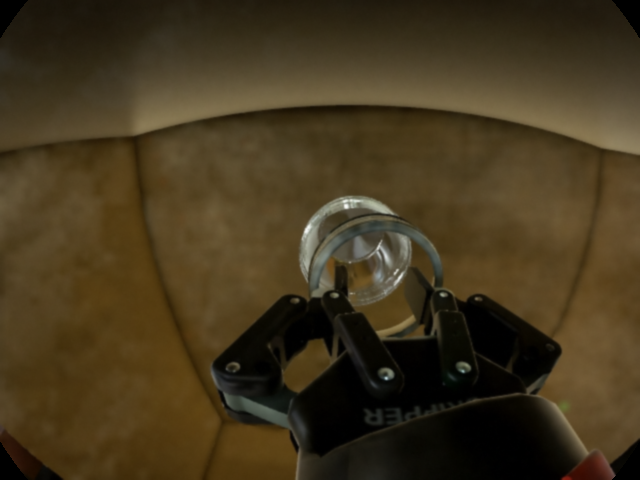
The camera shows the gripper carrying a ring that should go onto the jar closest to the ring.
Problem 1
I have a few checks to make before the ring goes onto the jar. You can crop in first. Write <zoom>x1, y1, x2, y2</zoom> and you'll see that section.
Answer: <zoom>230, 160, 470, 400</zoom>
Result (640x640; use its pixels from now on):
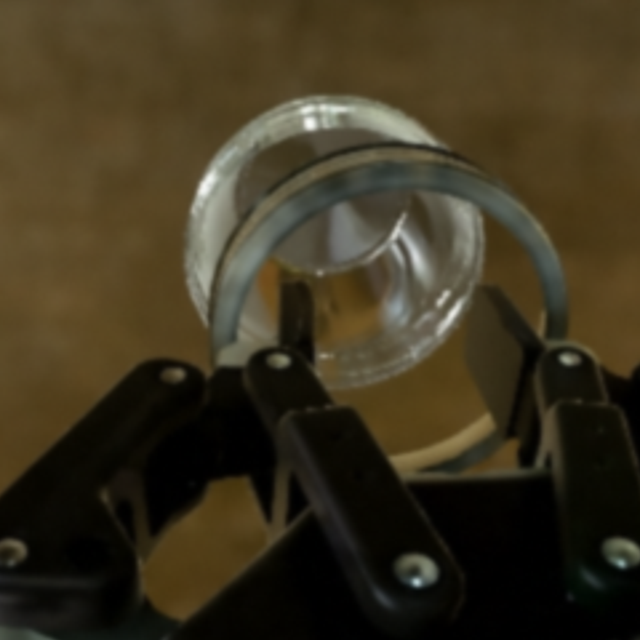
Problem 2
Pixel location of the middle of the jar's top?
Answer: (339,264)
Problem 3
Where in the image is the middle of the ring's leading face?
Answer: (385,316)
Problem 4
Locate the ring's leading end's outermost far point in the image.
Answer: (418,454)
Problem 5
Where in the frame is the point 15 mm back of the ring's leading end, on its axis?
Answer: (395,342)
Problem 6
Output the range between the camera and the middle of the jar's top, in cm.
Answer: 19.1 cm
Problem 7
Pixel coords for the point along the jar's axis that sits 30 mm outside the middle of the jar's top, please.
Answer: (350,318)
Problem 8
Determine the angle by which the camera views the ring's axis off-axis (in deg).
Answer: 25°
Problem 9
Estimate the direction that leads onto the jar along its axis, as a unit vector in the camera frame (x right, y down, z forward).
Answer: [0.04, -0.35, 0.94]
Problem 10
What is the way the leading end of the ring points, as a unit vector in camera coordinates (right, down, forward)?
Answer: [0.04, -0.26, 0.97]
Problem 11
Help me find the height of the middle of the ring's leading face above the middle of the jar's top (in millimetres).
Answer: 21.4 mm
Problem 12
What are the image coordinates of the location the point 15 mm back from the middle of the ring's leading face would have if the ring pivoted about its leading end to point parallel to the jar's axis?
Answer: (394,348)
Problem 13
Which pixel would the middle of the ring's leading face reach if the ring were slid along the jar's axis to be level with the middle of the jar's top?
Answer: (373,279)
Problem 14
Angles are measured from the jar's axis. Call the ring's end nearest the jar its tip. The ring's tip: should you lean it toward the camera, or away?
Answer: toward
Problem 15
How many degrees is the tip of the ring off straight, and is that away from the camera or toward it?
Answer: 5°, away from the camera
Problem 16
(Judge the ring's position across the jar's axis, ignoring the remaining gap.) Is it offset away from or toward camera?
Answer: Away
